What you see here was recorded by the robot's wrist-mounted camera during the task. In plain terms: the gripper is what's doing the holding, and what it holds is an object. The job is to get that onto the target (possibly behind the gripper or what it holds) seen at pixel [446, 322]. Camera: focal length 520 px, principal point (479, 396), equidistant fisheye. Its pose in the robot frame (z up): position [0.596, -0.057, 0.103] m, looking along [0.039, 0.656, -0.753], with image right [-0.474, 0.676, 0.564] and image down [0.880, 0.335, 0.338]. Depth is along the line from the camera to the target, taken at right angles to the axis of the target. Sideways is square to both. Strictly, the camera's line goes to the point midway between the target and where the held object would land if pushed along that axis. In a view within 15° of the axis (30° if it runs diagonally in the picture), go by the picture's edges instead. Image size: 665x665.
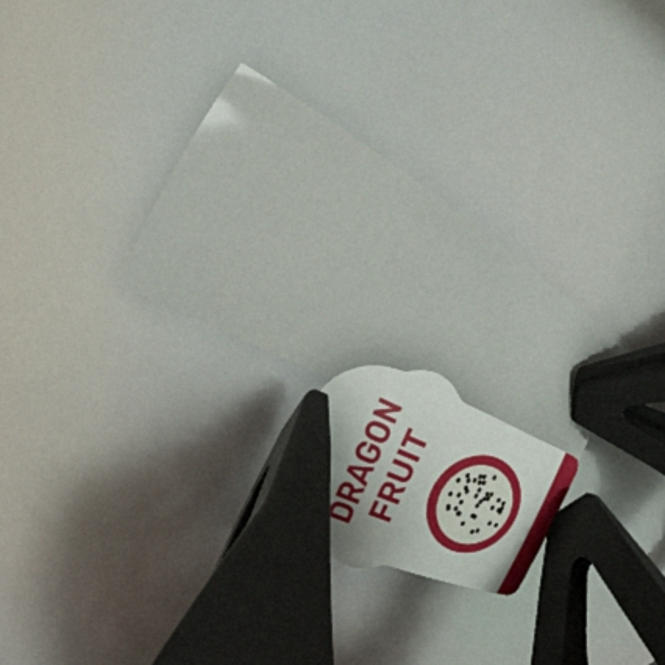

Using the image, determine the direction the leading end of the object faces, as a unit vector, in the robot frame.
[0.10, 0.25, -0.96]
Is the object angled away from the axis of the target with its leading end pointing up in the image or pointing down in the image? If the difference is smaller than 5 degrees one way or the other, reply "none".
none
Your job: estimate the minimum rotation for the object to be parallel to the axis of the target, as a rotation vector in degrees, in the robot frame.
[-14, 6, 0]
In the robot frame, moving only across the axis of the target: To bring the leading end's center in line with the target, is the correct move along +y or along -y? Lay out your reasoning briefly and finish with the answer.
Move down in the image ≈ -32.2 mm, along [0.99, -0.14, 0.00]
Move farther from the camera ≈ -9.0 mm, along [0.14, 0.99, 0.00]
y: -32.2 × -0.14 + -9.0 × 0.99 = -4.4 mm
So: -y
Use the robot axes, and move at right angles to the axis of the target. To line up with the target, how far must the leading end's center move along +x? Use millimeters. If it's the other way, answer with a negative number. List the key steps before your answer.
Move down in the image ≈ -32.2 mm, along [0.99, -0.14, 0.00]
Move farther from the camera ≈ -9.0 mm, along [0.14, 0.99, 0.00]
x: -32.2 × 0.99 + -9.0 × 0.14 = -33.1 mm
So: -33.1
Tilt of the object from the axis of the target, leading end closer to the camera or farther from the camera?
Farther
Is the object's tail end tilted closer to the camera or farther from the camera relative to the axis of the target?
Closer
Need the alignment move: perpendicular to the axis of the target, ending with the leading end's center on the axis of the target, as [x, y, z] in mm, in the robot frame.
[-33.1, -4.5, 0.0]
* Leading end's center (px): (437, 490)
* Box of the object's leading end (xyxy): [259, 341, 581, 597]
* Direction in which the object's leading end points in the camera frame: [-0.42, -0.16, 0.89]
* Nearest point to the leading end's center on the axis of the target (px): (496, 344)
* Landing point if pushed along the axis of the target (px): (395, 451)
